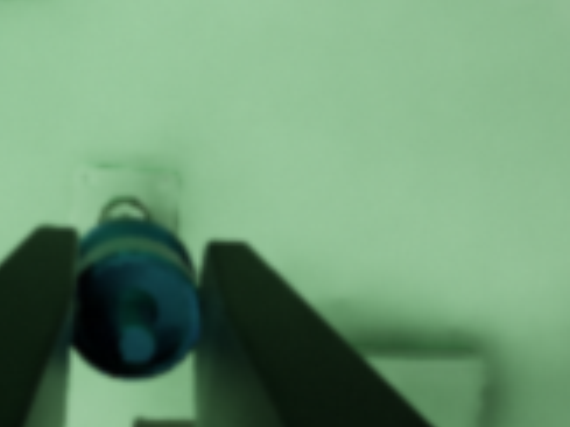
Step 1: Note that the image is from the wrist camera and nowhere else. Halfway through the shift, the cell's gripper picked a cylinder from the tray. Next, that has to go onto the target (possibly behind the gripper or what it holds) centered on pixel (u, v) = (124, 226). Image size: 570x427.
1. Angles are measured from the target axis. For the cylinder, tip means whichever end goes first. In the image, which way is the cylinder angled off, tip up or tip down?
Tip up
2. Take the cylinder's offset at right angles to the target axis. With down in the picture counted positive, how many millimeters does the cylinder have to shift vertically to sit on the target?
-3.2 mm
